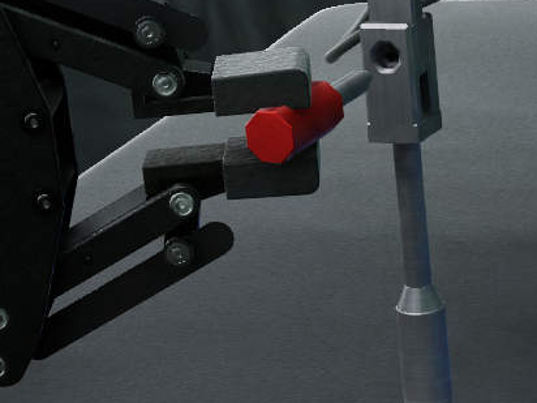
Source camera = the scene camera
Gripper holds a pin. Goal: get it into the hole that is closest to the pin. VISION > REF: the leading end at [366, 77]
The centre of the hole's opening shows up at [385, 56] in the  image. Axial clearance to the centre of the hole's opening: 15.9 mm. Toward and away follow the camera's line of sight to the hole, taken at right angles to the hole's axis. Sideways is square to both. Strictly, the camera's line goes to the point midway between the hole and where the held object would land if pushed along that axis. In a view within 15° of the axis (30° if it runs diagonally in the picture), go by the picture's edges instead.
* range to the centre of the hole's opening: 42.6 cm
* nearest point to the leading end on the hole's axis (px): [352, 75]
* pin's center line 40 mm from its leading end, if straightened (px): [274, 130]
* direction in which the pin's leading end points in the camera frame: [0.44, -0.31, 0.84]
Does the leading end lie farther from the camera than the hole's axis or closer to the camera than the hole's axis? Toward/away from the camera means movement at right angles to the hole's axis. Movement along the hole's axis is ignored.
closer
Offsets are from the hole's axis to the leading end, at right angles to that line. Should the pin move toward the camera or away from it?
away
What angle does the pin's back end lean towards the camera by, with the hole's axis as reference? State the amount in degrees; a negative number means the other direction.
1
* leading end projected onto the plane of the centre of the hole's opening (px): [399, 58]
